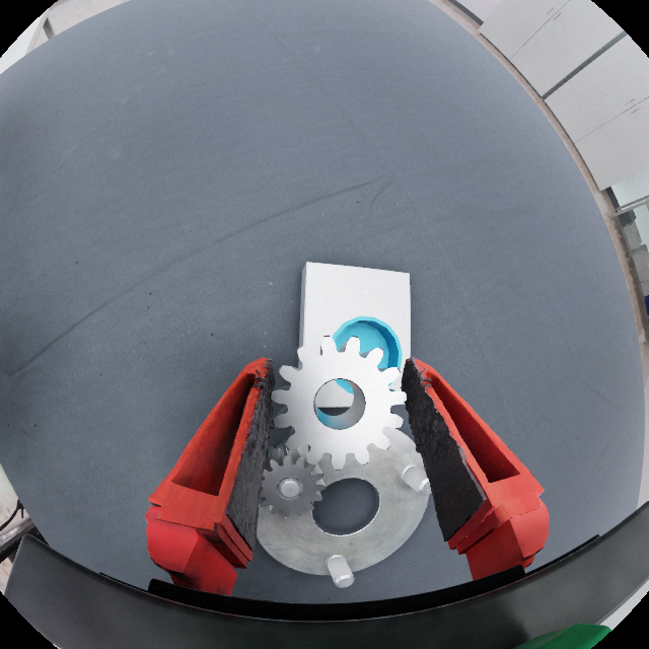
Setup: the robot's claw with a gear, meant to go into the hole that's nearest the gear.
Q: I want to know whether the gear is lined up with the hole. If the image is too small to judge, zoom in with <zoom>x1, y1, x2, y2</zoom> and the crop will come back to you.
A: <zoom>140, 270, 450, 580</zoom>
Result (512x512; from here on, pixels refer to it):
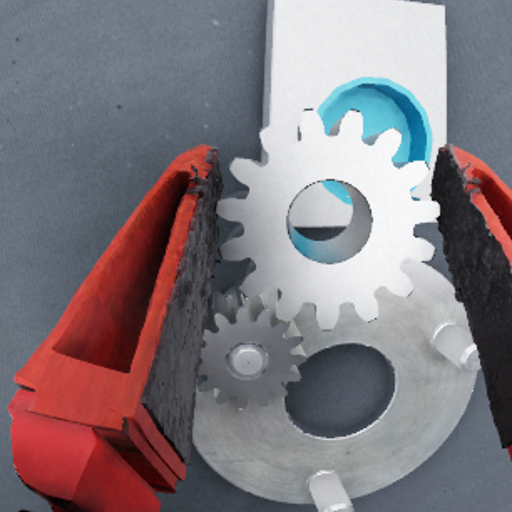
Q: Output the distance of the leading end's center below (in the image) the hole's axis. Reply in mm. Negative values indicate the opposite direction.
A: +21.9
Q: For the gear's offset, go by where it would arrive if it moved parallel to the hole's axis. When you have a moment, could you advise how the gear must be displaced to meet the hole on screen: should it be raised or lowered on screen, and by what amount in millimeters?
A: Raised, 21.9 mm
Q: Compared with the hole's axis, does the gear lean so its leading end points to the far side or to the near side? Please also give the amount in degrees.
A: 11° to the far side
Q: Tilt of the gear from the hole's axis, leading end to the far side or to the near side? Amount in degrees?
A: 11° to the far side
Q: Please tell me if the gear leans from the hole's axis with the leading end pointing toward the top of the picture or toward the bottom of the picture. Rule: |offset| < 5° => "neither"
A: neither
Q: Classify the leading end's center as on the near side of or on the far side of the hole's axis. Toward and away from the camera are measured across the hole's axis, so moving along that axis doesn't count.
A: Near side
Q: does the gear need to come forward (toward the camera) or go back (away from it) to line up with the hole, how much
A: back, 32.8 mm
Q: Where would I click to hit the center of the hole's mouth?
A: [373, 142]
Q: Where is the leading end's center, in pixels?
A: [320, 209]
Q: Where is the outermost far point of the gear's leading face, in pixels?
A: [406, 224]
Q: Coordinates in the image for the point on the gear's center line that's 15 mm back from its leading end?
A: [325, 216]
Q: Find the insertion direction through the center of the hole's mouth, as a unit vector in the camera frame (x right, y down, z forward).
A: [-0.22, 0.10, 0.97]
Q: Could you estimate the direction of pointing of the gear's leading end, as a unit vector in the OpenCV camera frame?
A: [-0.04, 0.15, 0.99]
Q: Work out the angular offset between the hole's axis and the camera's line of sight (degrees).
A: 21
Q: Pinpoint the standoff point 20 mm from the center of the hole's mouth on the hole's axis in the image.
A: [394, 143]
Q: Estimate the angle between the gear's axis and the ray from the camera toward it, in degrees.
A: 7
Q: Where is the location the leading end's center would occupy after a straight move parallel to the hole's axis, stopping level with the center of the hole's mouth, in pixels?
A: [277, 184]
